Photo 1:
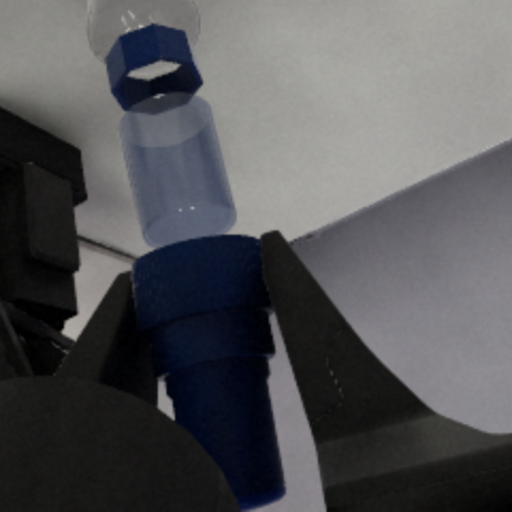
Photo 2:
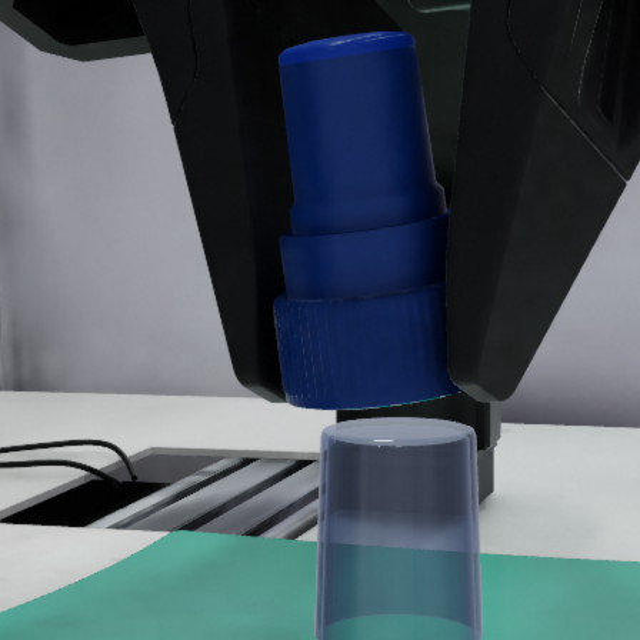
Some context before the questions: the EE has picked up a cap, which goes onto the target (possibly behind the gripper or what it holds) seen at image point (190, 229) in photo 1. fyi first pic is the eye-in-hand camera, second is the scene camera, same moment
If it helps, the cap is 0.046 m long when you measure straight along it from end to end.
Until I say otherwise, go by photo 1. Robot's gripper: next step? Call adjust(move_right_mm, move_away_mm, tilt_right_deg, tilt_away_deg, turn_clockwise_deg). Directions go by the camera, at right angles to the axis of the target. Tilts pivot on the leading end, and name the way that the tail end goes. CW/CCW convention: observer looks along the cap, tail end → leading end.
adjust(-0.3, -1.6, 4, -7, 0)

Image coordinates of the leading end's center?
[198, 256]

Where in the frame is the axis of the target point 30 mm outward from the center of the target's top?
[224, 375]

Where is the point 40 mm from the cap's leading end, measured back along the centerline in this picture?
[233, 474]

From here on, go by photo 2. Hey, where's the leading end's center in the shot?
[391, 387]

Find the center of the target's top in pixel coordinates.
[398, 427]

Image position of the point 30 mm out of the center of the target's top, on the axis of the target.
[397, 200]

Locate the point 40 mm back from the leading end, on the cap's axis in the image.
[350, 81]

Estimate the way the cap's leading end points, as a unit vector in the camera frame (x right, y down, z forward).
[0.14, 0.97, 0.18]

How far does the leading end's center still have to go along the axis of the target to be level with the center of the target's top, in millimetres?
5.5 mm

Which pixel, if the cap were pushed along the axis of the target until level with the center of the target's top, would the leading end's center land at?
[391, 429]

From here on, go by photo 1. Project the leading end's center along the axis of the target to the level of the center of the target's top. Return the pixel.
[192, 232]
